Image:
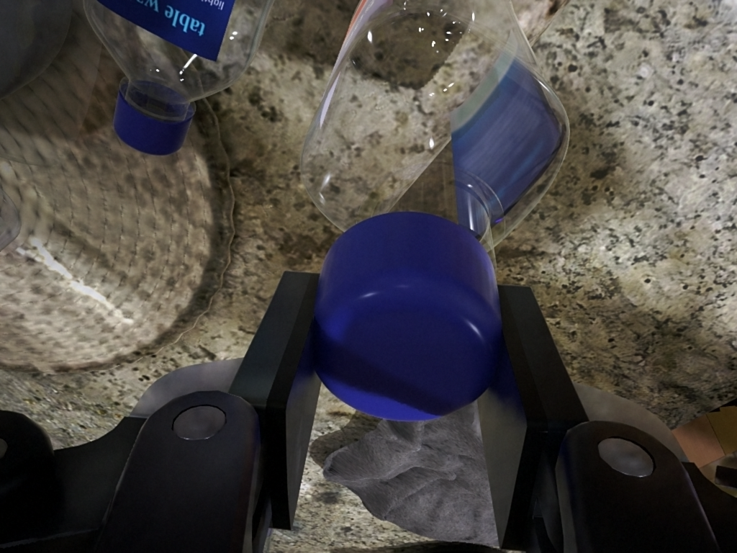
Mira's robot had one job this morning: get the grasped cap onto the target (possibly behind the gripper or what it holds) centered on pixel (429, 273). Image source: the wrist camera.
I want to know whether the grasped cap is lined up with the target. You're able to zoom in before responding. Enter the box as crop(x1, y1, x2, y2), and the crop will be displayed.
crop(250, 120, 550, 420)
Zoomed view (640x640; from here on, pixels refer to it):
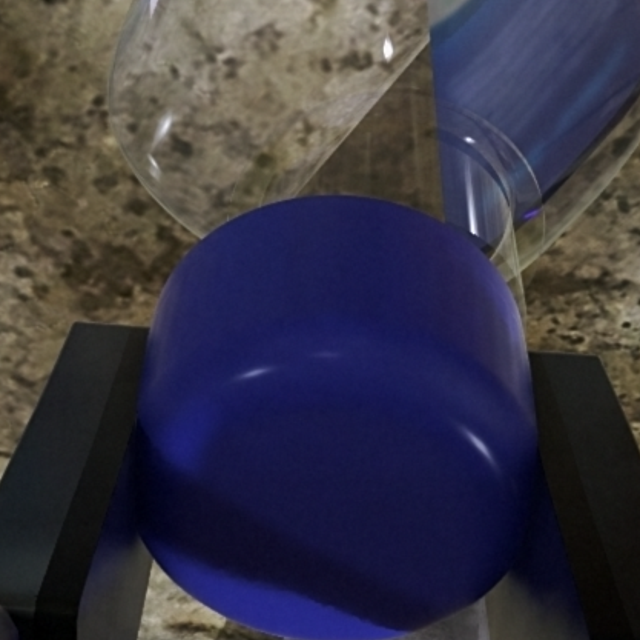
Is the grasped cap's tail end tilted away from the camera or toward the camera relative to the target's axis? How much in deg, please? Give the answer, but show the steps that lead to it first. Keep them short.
If it were straight, the grasped cap would be seen about 41° from end-on
It's seen about 37° from end-on
Its tail end leans 41 - 37 = 4° toward the camera, so its leading end points away from the camera
Answer: 4° toward
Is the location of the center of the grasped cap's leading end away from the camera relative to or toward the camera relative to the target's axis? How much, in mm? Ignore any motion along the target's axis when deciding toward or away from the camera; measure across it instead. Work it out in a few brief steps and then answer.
Leading end at (334, 355), target at (384, 327)
Gap along the axis ≈ 7.8 mm
Pushed straight on, it lands at (337, 298)
Its miss has a component of 27.9 px toward the camera
Scale that way ≈ 8.66 px/mm
Offset = 27.9 / 8.66 = 3.2 mm
Answer: 3.2 mm toward
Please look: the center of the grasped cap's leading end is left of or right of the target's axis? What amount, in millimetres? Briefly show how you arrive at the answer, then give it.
Leading end at (334, 355), target at (384, 327)
Gap along the axis ≈ 7.8 mm
Pushed straight on, it lands at (337, 298)
Its miss has a component of 47.4 px left
Scale that way ≈ 11.11 px/mm
Offset = 47.4 / 11.11 = 4.3 mm
Answer: 4.3 mm left
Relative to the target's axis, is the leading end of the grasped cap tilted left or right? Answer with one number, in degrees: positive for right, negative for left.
0
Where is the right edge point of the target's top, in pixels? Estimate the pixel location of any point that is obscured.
(527, 329)
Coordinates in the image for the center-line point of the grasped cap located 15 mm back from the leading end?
(330, 478)
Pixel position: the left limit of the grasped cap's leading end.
(152, 353)
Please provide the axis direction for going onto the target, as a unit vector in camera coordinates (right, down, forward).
[0.08, -0.64, 0.76]
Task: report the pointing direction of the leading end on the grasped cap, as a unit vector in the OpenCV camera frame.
[0.08, -0.59, 0.81]
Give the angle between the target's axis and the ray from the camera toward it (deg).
39
